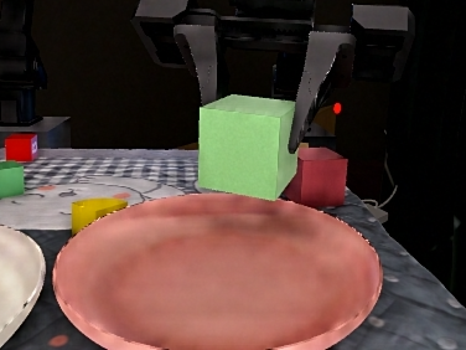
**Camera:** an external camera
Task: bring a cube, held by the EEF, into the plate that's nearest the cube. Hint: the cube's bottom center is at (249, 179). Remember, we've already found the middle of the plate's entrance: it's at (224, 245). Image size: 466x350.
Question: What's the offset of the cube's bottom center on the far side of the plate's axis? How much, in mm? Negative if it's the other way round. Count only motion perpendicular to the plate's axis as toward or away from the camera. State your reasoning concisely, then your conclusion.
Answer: Bottom at (249, 179), plate at (224, 245)
Gap along the axis ≈ 42.0 mm
Pushed straight in, it lands at (246, 240)
Its miss has a component of 5.5 px further from the camera
Scale that way ≈ 0.7 px/mm
Offset = 5.5 / 0.7 = 7.9 mm
Answer: +7.9

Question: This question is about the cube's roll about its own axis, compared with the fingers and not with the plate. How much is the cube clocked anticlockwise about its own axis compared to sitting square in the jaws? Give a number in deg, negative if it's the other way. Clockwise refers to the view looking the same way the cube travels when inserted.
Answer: -9

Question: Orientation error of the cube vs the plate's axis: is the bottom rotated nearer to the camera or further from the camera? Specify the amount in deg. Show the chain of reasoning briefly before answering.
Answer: If it were straight, the cube would be seen about 72° from end-on
It's seen about 68° from end-on
Its back end leans 72 - 68 = 4° nearer to the camera, so its bottom points further from the camera
Answer: 4° further

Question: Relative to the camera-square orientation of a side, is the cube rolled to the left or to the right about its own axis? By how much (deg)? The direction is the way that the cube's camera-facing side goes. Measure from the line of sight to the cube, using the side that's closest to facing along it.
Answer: 19° left

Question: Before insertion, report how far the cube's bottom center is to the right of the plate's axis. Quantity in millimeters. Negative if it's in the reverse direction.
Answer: +14.4

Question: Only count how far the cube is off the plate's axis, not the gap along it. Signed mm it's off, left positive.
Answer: -14.4 mm
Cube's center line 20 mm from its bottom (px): (251, 150)
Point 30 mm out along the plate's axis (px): (226, 201)
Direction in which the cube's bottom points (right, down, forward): [-0.05, 0.97, 0.22]
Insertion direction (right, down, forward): [-0.06, 0.99, 0.15]
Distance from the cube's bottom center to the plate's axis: 16.3 mm
